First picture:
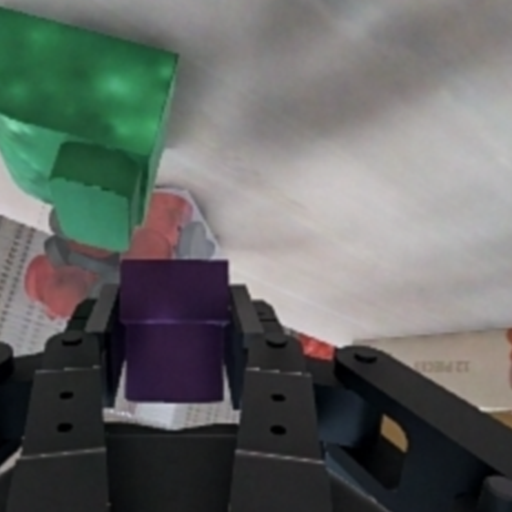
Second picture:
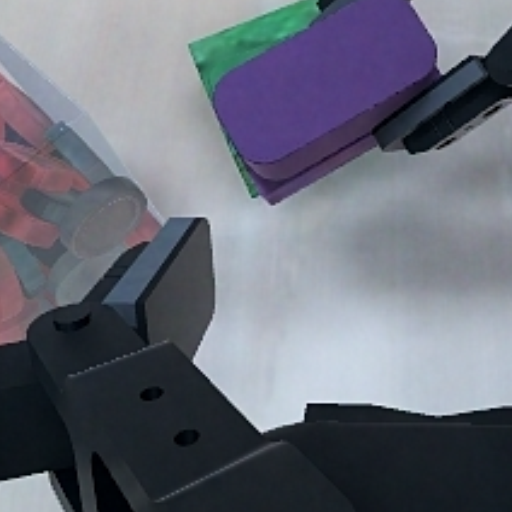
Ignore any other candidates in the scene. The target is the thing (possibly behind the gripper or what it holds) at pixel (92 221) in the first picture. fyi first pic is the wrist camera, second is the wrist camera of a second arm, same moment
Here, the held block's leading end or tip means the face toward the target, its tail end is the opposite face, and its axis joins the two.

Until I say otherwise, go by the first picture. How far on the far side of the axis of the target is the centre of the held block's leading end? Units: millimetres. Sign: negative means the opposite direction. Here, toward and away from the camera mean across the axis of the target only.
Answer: -5.8
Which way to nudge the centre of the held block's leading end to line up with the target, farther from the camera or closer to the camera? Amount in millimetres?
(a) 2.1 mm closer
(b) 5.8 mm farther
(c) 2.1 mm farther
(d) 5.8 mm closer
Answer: b
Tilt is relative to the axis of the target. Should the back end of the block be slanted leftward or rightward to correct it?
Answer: It should be slanted leftward.
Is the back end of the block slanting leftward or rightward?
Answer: It slants rightward.
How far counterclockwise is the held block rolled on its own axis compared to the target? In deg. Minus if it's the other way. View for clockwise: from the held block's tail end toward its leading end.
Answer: +5
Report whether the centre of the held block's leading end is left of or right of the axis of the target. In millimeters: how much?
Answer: 32.6 mm right
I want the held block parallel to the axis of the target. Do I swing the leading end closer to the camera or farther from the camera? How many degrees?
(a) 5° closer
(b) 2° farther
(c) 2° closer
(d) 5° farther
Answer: d
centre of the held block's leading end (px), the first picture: (174, 278)
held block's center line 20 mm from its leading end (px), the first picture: (174, 337)
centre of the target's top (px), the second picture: (292, 66)
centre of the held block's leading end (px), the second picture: (336, 115)
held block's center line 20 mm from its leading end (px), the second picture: (331, 96)
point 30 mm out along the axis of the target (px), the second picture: (279, 13)
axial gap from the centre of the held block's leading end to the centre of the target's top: 14.1 mm
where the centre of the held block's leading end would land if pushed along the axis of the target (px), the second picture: (339, 136)
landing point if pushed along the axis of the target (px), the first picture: (183, 240)
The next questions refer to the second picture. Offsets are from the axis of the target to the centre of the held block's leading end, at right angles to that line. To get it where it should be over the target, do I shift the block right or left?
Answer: left
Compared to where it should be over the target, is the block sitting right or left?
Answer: right
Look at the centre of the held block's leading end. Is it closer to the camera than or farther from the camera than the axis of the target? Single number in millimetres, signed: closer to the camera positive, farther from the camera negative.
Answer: +31.3
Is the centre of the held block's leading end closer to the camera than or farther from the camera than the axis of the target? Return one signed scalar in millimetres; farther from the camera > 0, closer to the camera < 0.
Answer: -31.3
